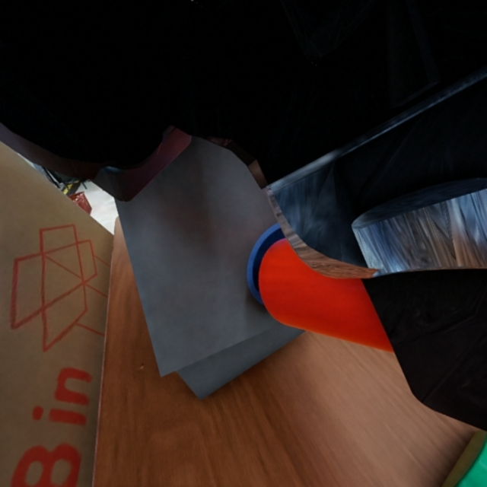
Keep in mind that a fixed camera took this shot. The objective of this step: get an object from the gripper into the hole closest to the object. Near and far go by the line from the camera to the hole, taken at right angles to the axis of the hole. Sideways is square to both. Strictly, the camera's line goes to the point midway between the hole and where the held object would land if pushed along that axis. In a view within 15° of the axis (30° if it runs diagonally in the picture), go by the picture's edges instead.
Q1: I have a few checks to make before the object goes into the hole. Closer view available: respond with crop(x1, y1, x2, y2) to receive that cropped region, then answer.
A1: crop(210, 140, 440, 370)
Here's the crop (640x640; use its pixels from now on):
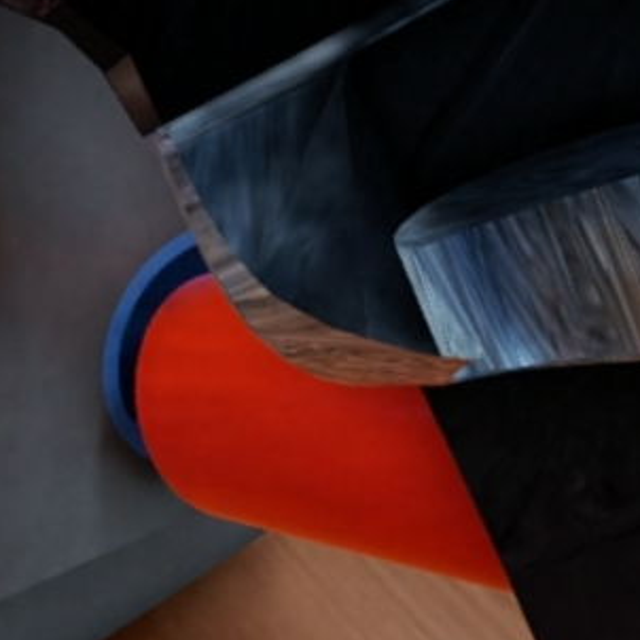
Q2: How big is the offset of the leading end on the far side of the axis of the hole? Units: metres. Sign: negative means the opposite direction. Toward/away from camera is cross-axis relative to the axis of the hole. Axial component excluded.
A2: -0.0014
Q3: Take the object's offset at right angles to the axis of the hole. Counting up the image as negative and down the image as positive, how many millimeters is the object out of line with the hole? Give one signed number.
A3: +4.0 mm
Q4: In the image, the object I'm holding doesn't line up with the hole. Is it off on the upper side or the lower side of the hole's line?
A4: lower
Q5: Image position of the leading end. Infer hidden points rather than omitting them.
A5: (231, 391)
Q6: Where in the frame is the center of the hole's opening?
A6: (217, 348)
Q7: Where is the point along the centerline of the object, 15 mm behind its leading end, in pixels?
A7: (333, 390)
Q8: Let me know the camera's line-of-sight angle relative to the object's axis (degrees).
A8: 43.1
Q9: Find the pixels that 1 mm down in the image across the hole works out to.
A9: 7.3
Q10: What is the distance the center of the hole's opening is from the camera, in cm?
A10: 8.4 cm
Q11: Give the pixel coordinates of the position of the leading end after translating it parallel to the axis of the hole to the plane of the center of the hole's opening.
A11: (196, 370)
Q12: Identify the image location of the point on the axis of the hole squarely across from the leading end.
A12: (253, 367)
